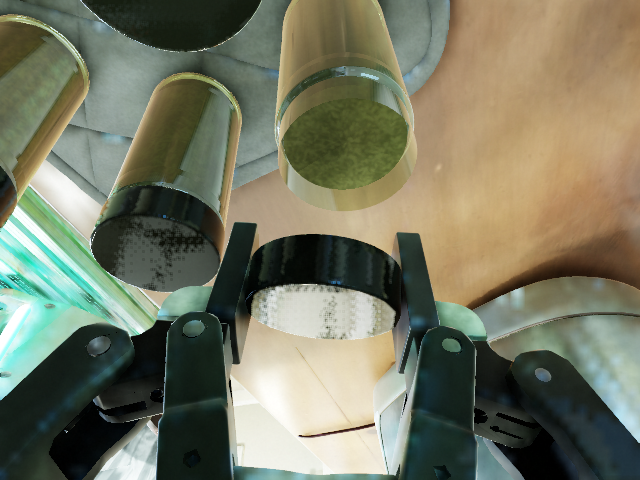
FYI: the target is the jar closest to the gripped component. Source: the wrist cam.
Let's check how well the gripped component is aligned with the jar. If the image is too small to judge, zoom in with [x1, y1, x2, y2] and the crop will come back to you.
[220, 30, 580, 390]
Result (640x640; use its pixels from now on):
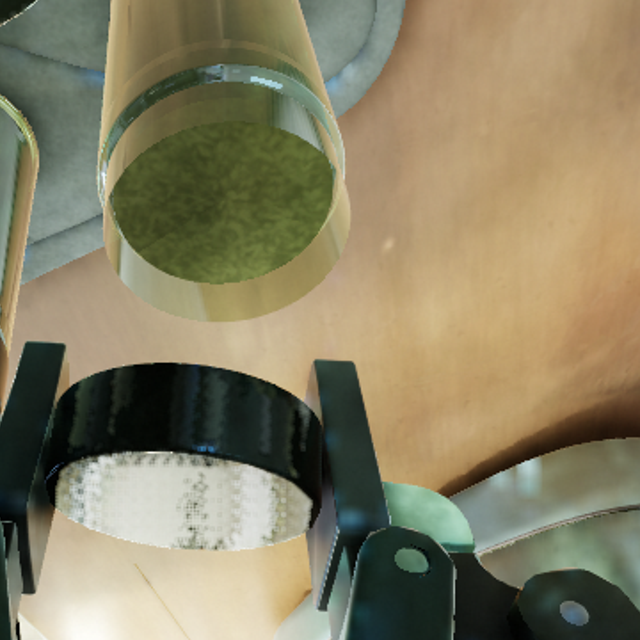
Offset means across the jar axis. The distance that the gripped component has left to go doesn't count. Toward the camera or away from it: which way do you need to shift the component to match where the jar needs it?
Toward
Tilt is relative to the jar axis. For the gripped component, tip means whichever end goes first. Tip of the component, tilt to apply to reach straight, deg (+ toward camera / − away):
-12°
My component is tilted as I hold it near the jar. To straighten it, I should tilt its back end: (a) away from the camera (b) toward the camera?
b
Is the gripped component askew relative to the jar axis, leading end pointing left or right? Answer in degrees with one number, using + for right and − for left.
+8
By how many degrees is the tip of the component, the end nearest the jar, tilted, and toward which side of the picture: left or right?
8° to the right
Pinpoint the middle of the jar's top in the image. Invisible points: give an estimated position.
(222, 201)
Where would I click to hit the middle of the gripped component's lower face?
(187, 430)
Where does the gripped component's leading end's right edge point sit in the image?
(322, 437)
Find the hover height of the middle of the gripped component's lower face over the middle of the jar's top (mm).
30 mm
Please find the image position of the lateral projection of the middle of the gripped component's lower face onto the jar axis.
(237, 325)
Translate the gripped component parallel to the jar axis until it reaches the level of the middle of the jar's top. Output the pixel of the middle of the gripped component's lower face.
(181, 306)
